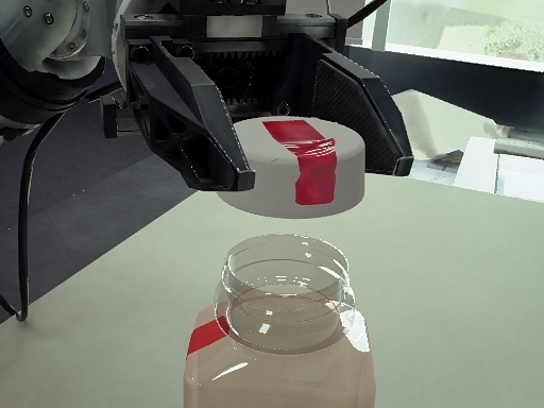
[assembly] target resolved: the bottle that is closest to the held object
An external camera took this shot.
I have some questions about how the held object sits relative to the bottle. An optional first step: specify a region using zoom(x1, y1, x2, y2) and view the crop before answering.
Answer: zoom(150, 70, 440, 360)
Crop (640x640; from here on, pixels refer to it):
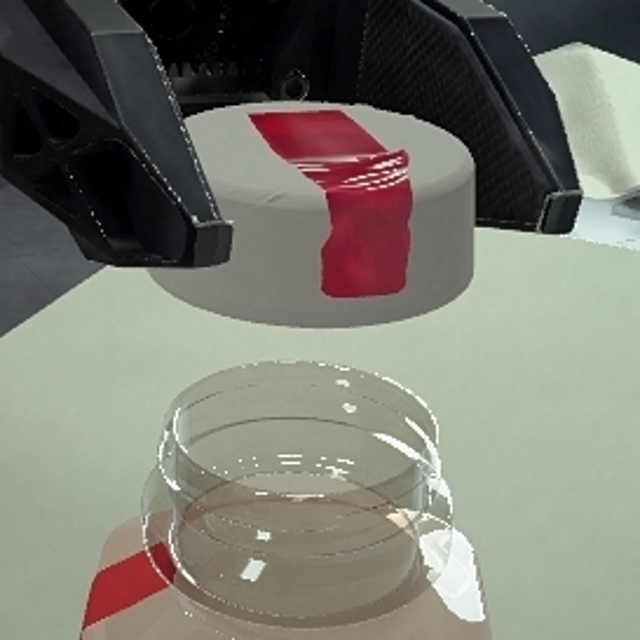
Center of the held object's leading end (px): [308, 258]
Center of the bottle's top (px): [301, 421]
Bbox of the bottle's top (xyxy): [163, 359, 439, 497]
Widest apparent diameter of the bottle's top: 276 px
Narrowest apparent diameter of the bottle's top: 138 px
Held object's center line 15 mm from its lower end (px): [313, 141]
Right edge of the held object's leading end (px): [473, 267]
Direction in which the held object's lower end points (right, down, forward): [-0.03, 0.91, 0.41]
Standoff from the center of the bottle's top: 22.0 mm
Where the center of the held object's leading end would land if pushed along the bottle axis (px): [299, 415]

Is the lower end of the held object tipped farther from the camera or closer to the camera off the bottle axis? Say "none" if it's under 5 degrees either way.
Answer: none

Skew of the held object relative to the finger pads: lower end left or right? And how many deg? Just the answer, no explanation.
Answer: Right, 1 degree

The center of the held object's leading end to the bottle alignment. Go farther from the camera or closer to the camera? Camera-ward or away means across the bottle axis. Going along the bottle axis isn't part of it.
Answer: Closer

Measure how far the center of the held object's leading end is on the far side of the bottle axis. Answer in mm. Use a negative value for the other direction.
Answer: 1.7
